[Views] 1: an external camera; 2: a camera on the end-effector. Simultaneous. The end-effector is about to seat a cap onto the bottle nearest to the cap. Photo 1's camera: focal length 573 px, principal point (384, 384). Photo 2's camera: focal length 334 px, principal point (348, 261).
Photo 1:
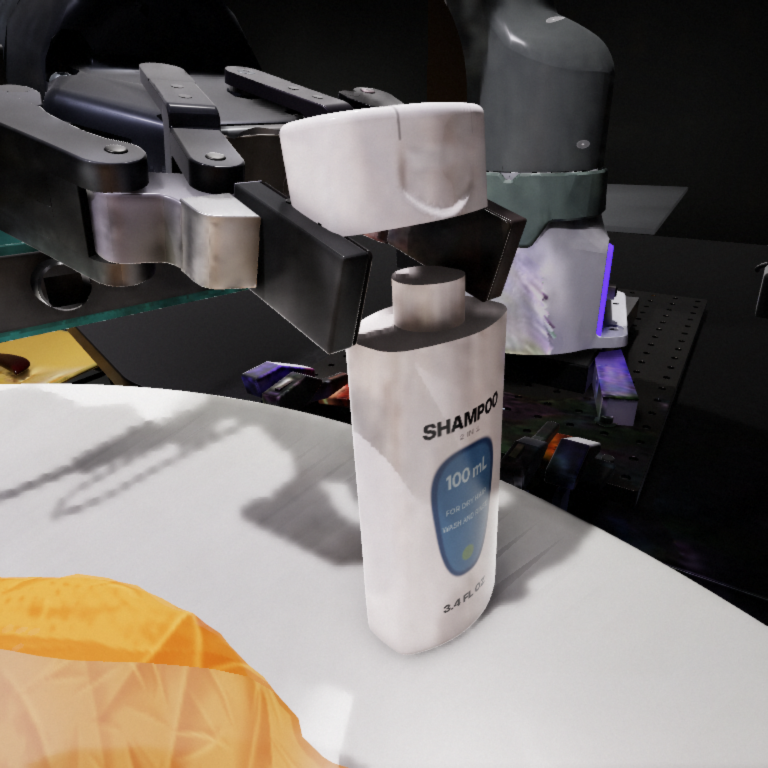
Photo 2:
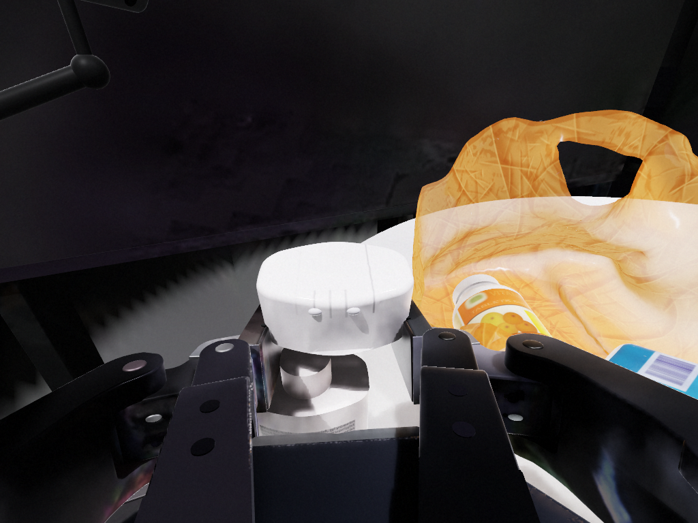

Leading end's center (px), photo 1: (396, 219)
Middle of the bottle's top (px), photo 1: (428, 274)
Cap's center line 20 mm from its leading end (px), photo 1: (386, 120)
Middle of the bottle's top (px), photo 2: (304, 355)
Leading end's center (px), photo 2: (337, 318)
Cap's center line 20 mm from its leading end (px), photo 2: (335, 271)
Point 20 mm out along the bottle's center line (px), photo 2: (300, 311)
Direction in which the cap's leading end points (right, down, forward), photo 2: [0.00, 0.81, 0.58]
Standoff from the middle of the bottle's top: 14.7 mm
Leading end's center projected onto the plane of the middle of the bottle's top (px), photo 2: (338, 350)
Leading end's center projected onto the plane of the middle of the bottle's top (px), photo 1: (399, 285)
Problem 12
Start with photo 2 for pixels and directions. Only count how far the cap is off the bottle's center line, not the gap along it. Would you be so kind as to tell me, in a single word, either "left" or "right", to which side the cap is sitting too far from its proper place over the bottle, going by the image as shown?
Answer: right
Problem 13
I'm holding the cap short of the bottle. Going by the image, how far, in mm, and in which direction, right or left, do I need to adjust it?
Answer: 11.8 mm, left
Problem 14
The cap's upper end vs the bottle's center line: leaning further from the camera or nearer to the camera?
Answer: Nearer
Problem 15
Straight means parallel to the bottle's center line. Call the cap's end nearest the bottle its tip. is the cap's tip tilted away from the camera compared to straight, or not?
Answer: yes
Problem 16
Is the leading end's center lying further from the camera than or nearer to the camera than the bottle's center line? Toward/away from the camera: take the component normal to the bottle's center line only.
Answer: Further
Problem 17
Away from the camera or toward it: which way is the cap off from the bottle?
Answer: away
